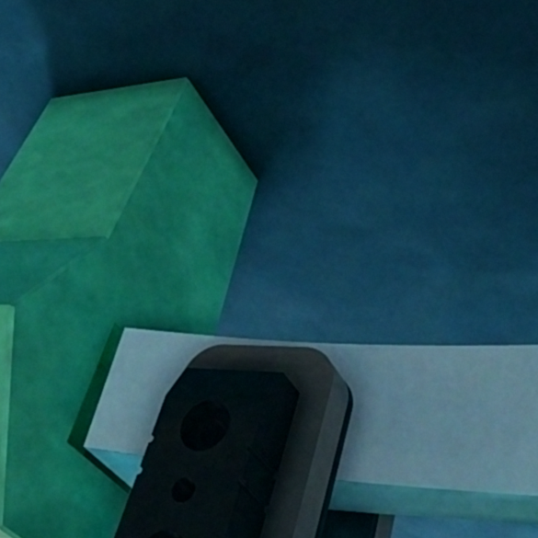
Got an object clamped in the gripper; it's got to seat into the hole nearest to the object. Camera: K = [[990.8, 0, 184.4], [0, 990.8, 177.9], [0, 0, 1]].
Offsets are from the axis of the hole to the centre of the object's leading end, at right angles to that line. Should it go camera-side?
No.
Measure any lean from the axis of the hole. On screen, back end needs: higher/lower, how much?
Lower, 2°
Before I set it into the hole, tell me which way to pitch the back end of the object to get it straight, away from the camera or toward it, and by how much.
Toward the camera by 2°
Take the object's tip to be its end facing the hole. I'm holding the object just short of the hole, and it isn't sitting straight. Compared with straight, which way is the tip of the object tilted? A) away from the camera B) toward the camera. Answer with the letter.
B
